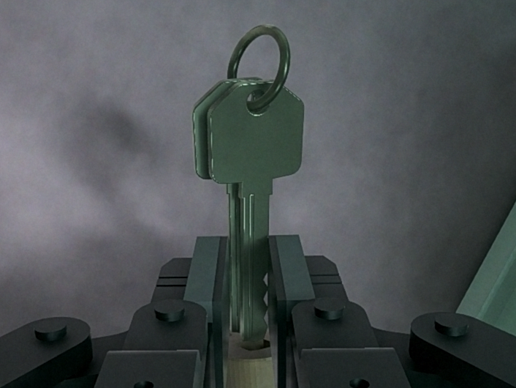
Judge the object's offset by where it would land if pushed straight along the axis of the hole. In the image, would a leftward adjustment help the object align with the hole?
No
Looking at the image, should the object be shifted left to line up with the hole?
No
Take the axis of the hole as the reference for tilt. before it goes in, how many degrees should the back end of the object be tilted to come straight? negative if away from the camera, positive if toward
-14.5°
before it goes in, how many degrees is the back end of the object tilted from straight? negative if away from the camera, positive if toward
+14.5°
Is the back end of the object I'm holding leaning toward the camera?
Yes.
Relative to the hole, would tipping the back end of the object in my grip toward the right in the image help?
No
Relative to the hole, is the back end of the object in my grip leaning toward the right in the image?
Yes
